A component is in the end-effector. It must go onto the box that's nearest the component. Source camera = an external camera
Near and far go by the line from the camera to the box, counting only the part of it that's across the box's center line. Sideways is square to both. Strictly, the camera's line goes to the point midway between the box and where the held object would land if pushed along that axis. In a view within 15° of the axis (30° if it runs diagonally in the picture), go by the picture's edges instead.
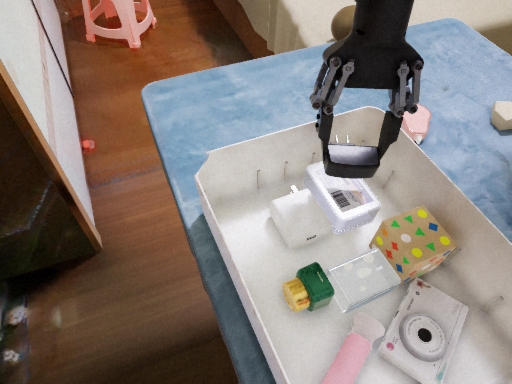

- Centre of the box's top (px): (342, 185)
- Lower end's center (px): (348, 168)
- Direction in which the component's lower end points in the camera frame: [-0.05, 0.54, 0.84]
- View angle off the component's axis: 40°
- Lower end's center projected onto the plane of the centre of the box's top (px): (342, 185)
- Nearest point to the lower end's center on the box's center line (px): (348, 168)

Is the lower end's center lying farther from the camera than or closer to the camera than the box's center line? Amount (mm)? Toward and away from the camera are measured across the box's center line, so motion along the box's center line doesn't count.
0.3 mm farther

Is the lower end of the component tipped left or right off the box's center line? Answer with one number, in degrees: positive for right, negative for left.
-2

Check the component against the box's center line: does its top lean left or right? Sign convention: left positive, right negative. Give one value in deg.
-2
